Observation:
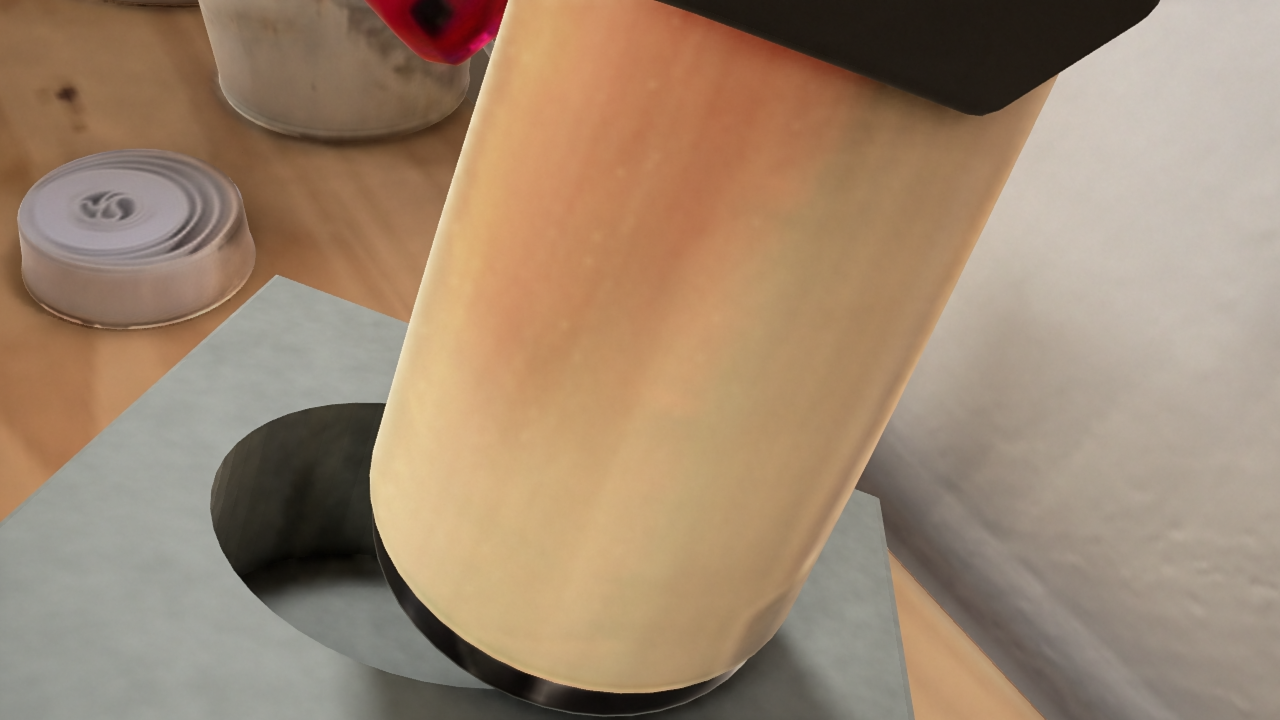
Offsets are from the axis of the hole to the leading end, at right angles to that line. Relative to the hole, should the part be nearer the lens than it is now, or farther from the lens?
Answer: Farther
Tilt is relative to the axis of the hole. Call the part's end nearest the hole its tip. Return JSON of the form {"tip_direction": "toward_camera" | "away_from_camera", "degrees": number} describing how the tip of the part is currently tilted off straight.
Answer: {"tip_direction": "away_from_camera", "degrees": 15.8}
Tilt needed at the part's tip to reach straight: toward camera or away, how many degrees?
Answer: Toward, 15.8°
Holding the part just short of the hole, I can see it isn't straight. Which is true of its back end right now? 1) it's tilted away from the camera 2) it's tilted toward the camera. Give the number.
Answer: 2
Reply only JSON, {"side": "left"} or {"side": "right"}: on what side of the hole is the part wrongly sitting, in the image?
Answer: {"side": "right"}
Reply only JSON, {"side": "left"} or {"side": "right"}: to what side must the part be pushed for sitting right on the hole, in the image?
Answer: {"side": "left"}
